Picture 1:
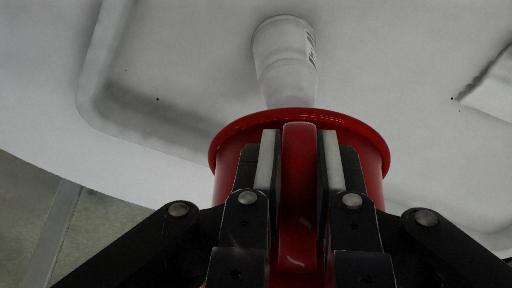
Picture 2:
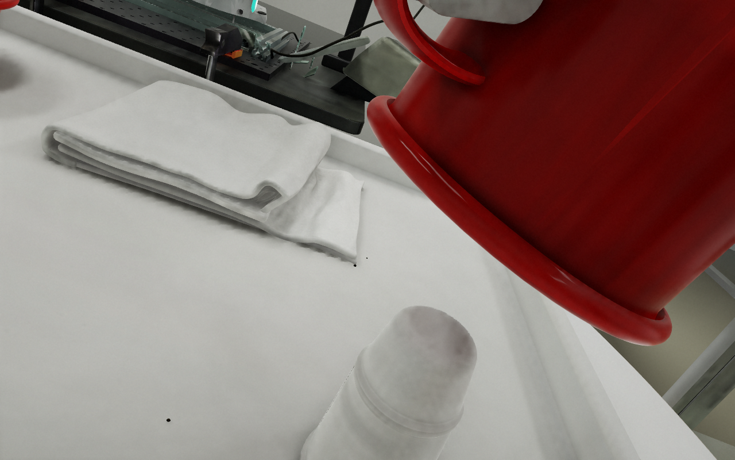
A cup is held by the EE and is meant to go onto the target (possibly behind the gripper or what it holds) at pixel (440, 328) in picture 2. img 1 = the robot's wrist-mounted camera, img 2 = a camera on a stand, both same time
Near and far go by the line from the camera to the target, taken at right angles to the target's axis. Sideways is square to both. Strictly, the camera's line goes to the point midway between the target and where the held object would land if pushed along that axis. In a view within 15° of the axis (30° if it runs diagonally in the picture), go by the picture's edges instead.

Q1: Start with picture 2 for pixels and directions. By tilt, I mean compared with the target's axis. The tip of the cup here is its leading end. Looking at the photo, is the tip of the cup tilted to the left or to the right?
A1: To the left.
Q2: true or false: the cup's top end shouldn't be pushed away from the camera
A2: true
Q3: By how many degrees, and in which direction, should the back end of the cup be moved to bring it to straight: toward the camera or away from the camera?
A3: 5.9°, toward the camera
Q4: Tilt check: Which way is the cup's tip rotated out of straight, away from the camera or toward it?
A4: The tip is rotated 5.9° toward the camera.
